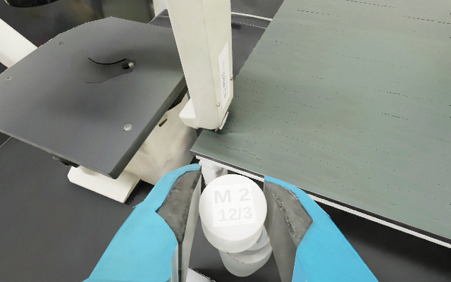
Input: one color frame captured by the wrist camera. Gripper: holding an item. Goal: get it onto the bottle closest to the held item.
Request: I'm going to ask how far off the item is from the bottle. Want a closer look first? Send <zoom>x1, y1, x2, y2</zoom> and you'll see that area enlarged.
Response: <zoom>160, 120, 320, 280</zoom>
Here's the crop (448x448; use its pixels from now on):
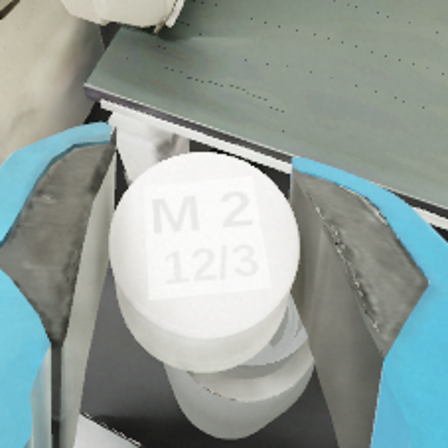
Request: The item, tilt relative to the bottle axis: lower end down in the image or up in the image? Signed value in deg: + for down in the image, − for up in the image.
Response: 3
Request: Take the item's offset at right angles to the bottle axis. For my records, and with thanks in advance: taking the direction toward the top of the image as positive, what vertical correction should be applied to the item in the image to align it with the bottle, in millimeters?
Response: -1.1 mm
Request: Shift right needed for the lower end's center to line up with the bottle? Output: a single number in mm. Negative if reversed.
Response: 11.5
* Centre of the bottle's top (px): (249, 286)
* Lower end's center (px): (202, 277)
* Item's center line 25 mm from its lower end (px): (203, 238)
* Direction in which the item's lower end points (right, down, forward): [0.01, 0.62, 0.78]
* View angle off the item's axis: 18°
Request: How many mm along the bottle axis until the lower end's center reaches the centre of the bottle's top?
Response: Unclear when looking along the axis: about 0 to 14 mm. A look from the side would settle it.
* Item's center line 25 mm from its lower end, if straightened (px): (202, 245)
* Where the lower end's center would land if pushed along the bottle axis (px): (202, 282)
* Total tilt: 4°
